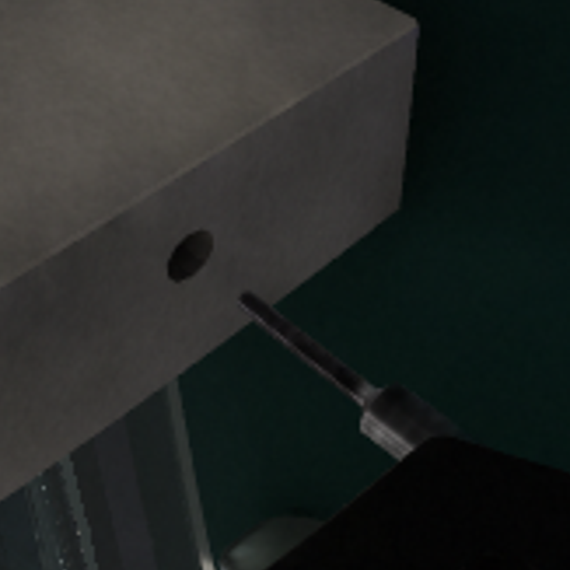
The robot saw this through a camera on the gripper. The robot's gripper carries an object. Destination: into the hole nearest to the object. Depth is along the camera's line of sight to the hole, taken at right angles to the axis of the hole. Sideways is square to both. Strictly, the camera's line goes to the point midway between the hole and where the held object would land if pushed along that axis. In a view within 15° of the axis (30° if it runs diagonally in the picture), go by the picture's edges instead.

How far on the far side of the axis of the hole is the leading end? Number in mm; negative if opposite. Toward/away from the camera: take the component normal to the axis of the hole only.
+2.4
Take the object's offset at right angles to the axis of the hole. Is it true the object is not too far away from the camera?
No
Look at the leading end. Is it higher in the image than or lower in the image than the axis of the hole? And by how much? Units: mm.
0.0 mm
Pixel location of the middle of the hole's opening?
(190, 255)
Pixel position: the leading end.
(241, 297)
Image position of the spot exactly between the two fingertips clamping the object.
(504, 494)
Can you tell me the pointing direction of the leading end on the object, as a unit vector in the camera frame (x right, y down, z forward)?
[-0.69, -0.43, 0.58]
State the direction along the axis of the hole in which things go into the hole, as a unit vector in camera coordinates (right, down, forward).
[-0.70, -0.42, 0.57]
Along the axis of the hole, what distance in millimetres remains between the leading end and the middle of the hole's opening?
6.5 mm
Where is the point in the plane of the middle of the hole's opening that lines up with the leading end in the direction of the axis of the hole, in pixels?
(199, 263)
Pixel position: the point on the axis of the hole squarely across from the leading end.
(233, 290)
